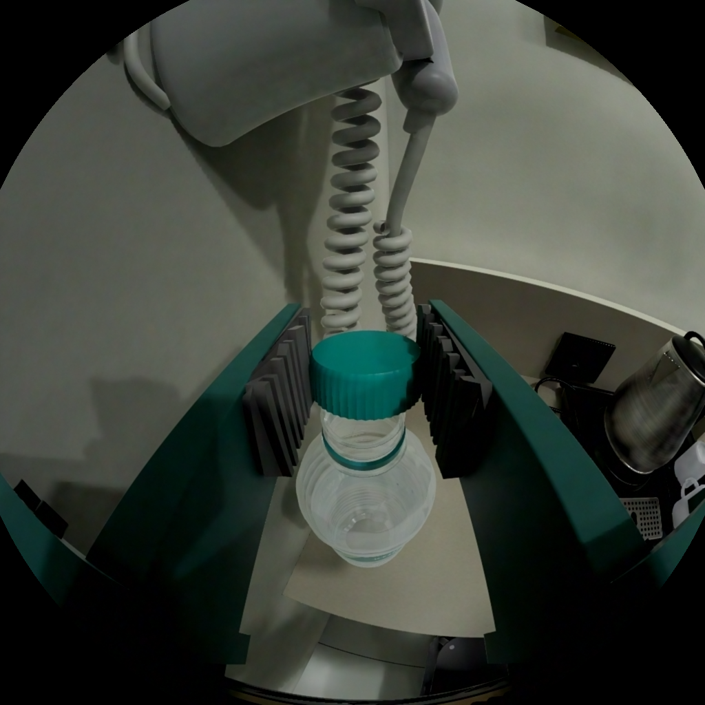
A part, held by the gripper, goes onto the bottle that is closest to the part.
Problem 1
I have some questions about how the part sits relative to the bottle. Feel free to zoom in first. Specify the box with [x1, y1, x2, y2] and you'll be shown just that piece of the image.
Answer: [250, 250, 460, 460]
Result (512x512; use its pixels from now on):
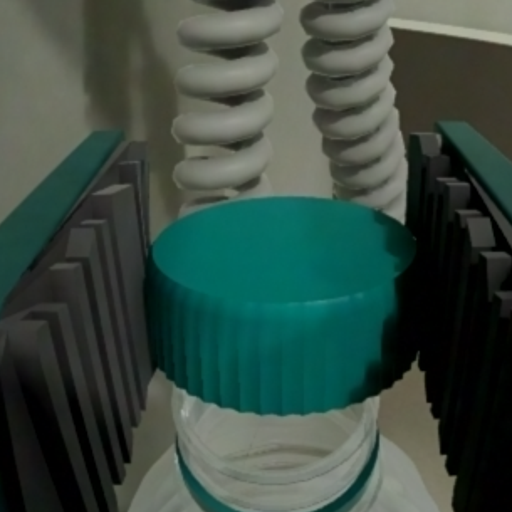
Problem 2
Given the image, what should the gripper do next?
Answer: Swing the part's upper end 17.5 degrees closer to the camera, pivoting on its bottom. Shift the part 2 mm left. Then guide it straight on.
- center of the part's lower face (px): (285, 332)
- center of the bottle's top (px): (274, 389)
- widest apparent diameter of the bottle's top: 209 px
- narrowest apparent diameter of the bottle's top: 168 px
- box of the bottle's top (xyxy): [170, 312, 379, 482]
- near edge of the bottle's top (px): (277, 482)
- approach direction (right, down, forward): [0.06, 0.75, 0.66]
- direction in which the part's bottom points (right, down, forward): [0.04, 0.91, 0.41]
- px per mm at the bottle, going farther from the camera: 6.0
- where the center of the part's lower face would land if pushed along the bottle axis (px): (287, 391)
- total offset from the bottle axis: 2 mm
